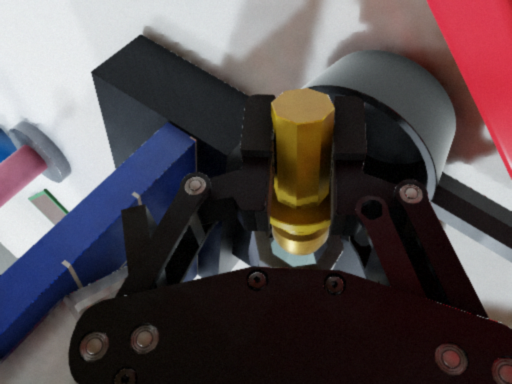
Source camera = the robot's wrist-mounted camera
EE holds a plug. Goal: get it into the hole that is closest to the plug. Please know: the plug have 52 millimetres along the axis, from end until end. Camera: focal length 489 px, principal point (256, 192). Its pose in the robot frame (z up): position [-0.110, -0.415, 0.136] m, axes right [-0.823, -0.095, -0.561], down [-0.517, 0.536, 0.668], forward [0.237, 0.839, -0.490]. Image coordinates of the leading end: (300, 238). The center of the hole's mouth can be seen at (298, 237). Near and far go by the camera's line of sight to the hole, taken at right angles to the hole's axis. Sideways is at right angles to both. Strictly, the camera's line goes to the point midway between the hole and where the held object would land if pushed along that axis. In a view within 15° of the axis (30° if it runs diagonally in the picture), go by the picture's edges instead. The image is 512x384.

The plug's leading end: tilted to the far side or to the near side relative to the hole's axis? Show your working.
Leading end at (300, 238)
50 mm back along its center line: (302, 111)
If it were straight, that would be at (335, 143)
The difference has a component of 24.0 px to the far side
At about 3.05 px/mm, that's 24.0 / 3.05 = 7.9 mm
Its back end leans asin(7.9 / 50) = 9° that way, so its leading end points to the near side
Final answer: Near side
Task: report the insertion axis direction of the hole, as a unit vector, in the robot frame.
[0.00, 1.00, 0.00]
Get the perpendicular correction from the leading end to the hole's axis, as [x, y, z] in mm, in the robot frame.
[1.0, 0.0, -1.8]
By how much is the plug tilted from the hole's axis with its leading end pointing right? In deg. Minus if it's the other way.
12
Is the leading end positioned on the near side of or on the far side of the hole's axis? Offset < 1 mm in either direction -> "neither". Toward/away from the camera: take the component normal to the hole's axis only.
Near side
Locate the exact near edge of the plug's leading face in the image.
(292, 256)
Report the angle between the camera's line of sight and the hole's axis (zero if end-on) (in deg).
29
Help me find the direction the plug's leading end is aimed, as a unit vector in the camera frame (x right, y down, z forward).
[0.05, 0.71, 0.70]
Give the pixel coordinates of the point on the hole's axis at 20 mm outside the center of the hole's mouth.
(309, 207)
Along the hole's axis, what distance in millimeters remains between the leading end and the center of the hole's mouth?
3.6 mm
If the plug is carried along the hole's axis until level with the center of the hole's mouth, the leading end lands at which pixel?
(298, 243)
